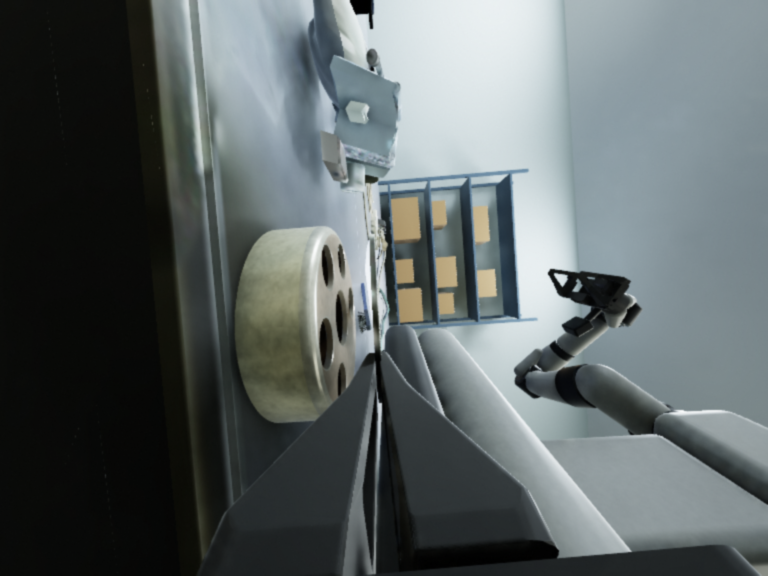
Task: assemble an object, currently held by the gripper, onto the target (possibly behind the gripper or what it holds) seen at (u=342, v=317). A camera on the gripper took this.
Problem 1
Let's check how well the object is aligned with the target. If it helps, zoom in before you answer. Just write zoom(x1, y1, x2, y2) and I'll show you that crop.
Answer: zoom(120, 120, 490, 490)
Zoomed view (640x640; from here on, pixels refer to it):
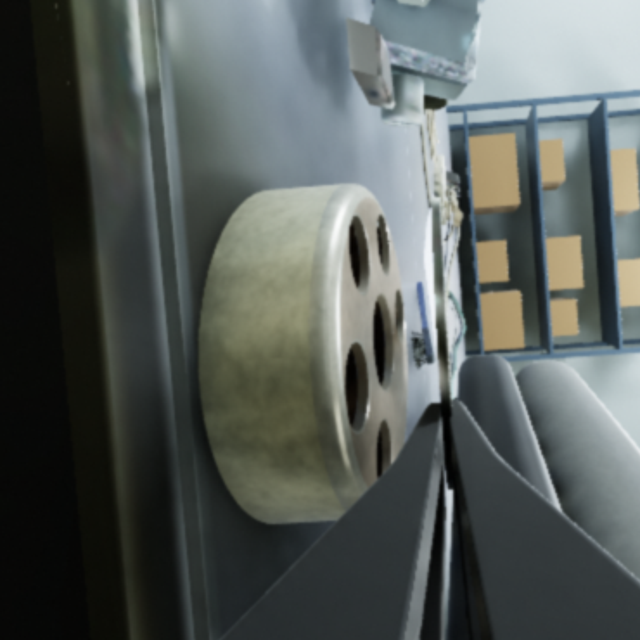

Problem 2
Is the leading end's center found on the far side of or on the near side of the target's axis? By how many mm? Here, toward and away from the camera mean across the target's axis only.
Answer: Can't tell exactly from this view: probably between 11.0 mm to the near side and 1.0 mm to the far side. I'd look again from closer, or from another side.

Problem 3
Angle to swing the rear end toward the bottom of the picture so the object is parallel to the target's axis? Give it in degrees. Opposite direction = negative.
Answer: -1

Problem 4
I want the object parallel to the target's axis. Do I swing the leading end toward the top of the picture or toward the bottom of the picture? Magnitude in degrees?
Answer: Down, 1 deg

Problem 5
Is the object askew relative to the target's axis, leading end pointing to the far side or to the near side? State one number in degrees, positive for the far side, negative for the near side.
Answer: -3

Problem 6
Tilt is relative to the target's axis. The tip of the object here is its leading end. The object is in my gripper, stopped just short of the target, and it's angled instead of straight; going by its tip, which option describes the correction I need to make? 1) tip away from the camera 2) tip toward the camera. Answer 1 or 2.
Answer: 1

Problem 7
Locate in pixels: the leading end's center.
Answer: (440, 337)

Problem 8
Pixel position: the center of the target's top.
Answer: (384, 341)

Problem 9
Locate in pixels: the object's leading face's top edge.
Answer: (433, 204)

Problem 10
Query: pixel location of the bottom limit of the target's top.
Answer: (392, 499)

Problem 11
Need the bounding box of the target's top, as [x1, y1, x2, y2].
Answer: [336, 189, 408, 509]

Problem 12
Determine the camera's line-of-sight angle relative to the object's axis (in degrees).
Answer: 89 deg

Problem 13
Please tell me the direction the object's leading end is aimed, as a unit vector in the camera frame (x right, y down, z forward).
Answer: [-1.00, 0.06, -0.03]

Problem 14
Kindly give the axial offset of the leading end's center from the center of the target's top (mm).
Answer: 18.8 mm

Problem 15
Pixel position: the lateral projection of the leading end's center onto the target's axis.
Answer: (440, 337)

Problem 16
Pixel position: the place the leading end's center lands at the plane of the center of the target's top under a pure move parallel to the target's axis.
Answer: (384, 341)

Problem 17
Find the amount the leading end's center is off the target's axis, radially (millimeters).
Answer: 0.6 mm
